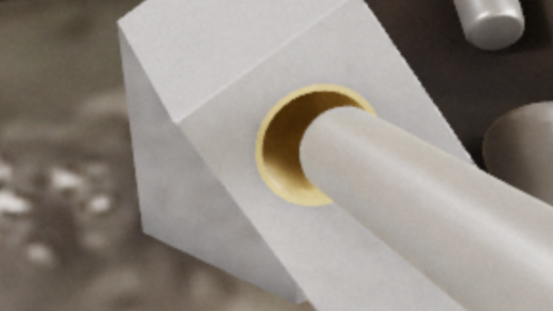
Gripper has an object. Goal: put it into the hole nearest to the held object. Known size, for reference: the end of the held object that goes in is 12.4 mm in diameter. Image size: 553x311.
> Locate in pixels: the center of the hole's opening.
[318, 145]

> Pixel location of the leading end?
[337, 147]

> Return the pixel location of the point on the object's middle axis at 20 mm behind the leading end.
[417, 199]

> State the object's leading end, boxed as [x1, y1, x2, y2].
[296, 103, 379, 190]

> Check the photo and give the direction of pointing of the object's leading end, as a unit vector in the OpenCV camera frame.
[-0.26, -0.23, 0.94]

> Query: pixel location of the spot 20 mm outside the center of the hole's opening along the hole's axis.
[368, 210]

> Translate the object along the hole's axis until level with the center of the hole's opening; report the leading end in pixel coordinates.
[315, 119]

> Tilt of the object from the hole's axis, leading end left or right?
Left

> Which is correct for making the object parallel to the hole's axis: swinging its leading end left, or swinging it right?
Right

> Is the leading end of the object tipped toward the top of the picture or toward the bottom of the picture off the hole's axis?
Down

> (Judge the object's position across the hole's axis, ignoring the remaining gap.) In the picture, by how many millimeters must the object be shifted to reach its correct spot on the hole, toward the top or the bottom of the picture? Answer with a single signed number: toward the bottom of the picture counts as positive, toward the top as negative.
+3.5 mm

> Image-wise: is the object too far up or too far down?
Too far up
